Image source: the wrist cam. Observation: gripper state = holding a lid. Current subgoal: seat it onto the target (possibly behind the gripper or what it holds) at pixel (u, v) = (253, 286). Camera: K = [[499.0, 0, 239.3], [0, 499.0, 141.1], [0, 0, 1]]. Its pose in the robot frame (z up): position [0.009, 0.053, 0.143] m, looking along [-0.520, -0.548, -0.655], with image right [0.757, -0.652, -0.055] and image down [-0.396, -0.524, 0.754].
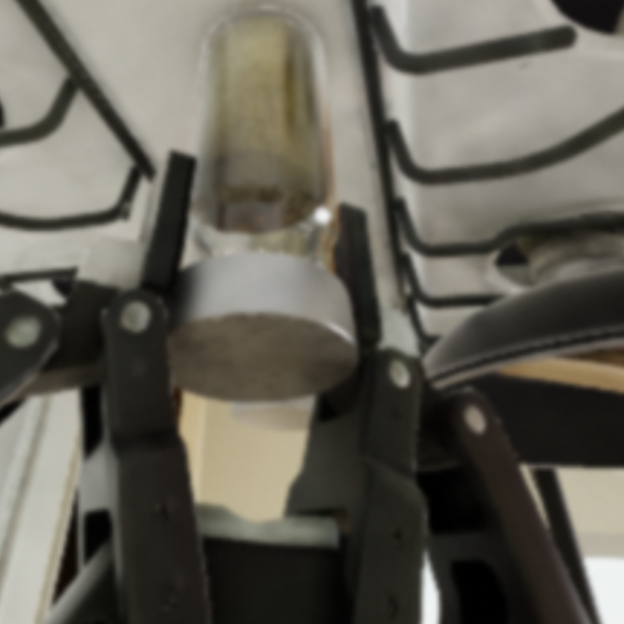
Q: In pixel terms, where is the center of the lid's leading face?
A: [253, 305]
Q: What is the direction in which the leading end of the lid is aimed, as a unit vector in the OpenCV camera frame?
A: [0.01, -0.68, 0.73]
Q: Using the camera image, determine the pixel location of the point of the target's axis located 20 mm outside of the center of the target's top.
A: [250, 373]
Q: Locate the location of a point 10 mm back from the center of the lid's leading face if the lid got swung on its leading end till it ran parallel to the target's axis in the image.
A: [251, 349]
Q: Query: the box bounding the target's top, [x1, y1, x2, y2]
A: [175, 247, 334, 318]
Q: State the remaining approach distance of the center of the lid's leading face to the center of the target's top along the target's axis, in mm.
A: 5.6 mm
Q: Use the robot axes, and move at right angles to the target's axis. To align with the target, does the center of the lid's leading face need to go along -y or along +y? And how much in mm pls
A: -y, 1.4 mm
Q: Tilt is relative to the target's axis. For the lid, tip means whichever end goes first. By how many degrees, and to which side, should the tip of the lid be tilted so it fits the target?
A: 2.6° to the right
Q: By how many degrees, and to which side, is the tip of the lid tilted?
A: 2.6° to the left
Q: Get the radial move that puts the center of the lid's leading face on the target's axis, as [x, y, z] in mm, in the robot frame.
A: [-1.2, -1.4, 0.0]
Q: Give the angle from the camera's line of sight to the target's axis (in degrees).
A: 65.2°
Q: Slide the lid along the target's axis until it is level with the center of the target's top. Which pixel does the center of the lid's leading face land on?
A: [253, 283]
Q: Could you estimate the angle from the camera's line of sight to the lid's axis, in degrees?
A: 60.9°
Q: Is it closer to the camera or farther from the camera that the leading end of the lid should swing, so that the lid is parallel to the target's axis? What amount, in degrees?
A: closer, 6.3°
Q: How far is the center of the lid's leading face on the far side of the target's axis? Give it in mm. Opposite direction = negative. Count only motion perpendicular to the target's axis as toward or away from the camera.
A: -1.8
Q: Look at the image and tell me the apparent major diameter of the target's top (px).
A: 159 px
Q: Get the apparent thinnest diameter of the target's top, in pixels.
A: 69 px
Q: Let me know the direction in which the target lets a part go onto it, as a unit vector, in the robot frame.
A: [0.00, 0.00, -1.00]
